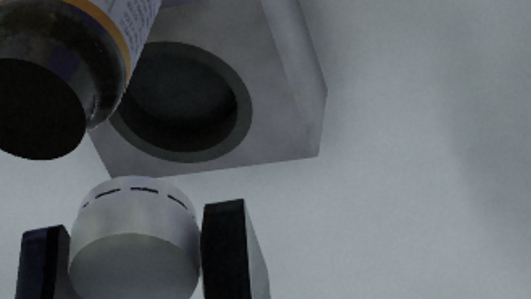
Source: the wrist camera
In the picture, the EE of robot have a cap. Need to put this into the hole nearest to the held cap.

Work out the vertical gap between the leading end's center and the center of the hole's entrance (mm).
34.6 mm
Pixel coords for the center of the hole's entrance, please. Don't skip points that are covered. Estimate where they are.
[175, 105]
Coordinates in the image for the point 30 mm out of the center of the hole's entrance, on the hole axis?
[141, 209]
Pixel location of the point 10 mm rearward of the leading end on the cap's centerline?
[134, 262]
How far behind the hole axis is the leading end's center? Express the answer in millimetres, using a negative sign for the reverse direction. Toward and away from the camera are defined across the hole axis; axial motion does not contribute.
-2.6
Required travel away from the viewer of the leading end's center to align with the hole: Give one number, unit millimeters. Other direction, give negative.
2.6
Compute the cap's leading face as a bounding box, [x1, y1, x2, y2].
[78, 174, 197, 259]
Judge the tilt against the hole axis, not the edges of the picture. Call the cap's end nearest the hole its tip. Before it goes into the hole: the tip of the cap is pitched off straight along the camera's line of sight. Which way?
Away from the lens
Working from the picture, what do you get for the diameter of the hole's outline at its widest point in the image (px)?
125 px
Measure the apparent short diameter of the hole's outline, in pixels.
95 px
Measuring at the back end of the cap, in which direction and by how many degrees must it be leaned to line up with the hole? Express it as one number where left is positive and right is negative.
+10.3°
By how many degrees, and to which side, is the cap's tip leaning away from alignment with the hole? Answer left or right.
10.3 degrees, left
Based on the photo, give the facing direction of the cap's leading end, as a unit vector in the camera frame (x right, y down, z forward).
[0.06, -0.66, 0.74]
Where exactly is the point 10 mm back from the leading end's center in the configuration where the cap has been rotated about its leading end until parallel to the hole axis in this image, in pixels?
[123, 261]
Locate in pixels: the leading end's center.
[137, 218]
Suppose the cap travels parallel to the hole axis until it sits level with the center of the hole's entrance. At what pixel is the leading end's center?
[177, 95]
